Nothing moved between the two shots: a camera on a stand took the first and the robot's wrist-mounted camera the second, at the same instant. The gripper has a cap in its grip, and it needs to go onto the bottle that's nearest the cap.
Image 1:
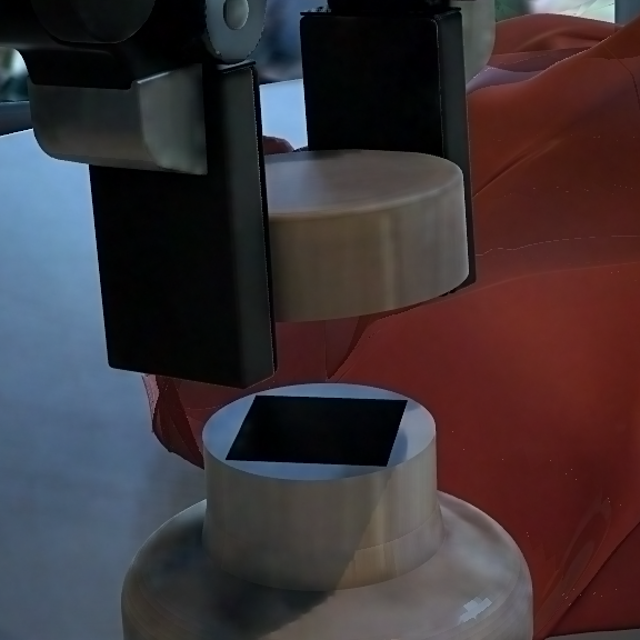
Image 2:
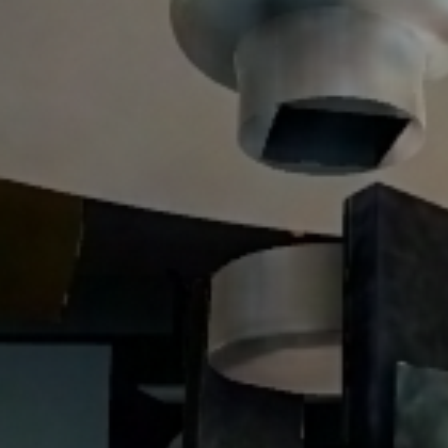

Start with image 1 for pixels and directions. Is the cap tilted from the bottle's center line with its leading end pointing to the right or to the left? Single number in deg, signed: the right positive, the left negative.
2
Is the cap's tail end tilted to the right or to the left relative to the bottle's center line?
left
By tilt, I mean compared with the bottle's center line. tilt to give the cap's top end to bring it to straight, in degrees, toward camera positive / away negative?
+6°
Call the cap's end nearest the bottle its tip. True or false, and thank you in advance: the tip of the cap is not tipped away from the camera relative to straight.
True
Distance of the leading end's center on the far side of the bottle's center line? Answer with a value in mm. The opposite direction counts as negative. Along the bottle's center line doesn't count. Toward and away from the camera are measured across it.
-7
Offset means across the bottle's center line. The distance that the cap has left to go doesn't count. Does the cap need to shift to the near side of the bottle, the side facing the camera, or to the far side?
far
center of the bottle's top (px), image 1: (318, 429)
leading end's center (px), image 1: (311, 280)
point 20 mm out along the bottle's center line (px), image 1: (312, 288)
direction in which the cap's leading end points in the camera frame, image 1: [0.09, 0.97, 0.24]
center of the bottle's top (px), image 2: (331, 140)
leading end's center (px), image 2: (331, 292)
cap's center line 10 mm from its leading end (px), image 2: (331, 350)
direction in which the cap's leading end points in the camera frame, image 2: [0.02, -0.95, 0.31]
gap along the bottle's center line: 24 mm
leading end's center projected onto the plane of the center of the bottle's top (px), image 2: (329, 157)
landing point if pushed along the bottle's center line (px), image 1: (319, 452)
